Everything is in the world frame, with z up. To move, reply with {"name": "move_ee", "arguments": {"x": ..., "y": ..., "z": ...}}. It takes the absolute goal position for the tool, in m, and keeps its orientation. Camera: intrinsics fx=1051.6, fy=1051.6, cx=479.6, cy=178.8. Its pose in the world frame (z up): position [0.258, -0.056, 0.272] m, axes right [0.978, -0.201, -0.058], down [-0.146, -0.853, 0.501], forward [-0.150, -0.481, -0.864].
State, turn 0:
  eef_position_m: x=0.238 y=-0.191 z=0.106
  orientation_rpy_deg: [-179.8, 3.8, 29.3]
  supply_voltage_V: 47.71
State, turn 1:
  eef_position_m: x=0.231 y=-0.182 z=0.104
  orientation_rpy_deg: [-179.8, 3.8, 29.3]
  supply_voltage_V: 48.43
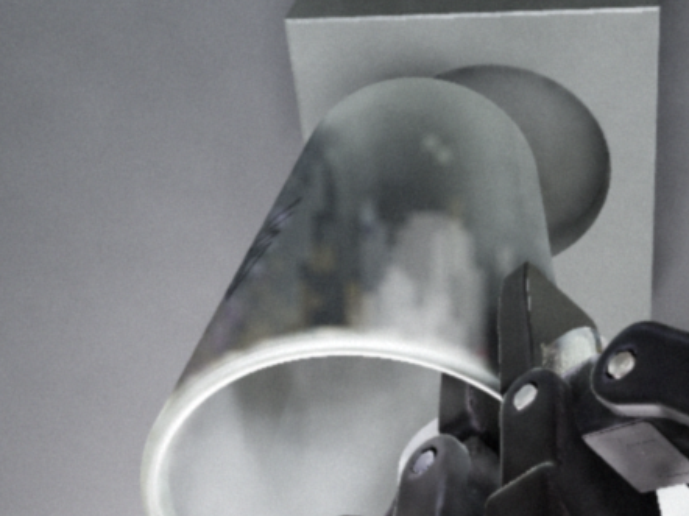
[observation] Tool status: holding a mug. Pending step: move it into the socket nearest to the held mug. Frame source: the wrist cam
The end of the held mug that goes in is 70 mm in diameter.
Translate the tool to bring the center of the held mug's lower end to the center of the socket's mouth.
{"name": "move_ee", "arguments": {"x": 0.250, "y": -0.189, "z": 0.093}}
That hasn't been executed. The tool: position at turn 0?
x=0.238 y=-0.191 z=0.106
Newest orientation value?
[-179.8, 3.8, 29.3]
